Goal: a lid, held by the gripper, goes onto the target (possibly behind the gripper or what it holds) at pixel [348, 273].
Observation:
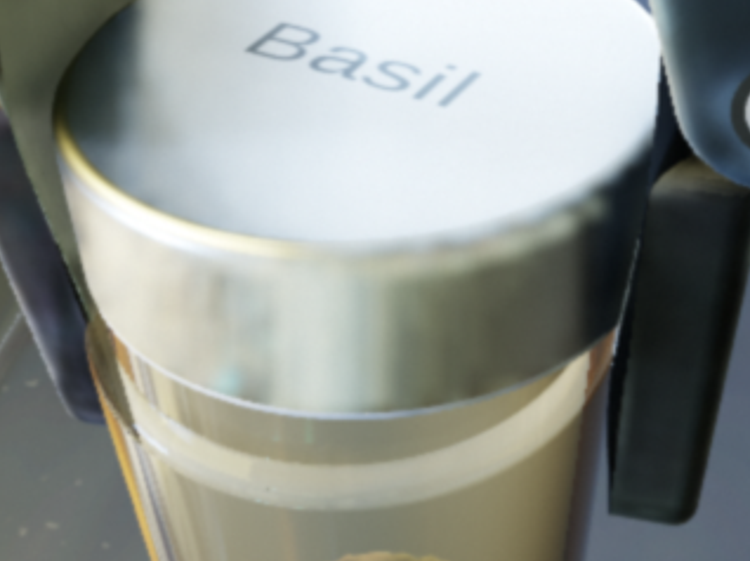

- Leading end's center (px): [367, 228]
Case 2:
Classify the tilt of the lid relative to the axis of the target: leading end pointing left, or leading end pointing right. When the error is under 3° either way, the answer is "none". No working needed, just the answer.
none
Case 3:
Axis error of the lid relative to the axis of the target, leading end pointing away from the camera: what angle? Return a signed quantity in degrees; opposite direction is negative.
-6.8
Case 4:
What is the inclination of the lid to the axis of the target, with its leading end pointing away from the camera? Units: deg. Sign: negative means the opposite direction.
-6.8
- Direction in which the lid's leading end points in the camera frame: [0.07, 0.67, 0.73]
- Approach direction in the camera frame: [0.09, 0.58, 0.81]
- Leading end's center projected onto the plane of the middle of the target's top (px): [370, 269]
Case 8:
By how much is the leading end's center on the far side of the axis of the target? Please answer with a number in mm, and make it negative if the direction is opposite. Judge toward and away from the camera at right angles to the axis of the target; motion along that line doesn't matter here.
0.3
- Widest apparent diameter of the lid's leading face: 574 px
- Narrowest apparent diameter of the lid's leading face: 339 px
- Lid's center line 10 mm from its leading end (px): [362, 112]
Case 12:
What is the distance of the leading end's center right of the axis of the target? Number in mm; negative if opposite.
1.8
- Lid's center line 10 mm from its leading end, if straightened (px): [361, 122]
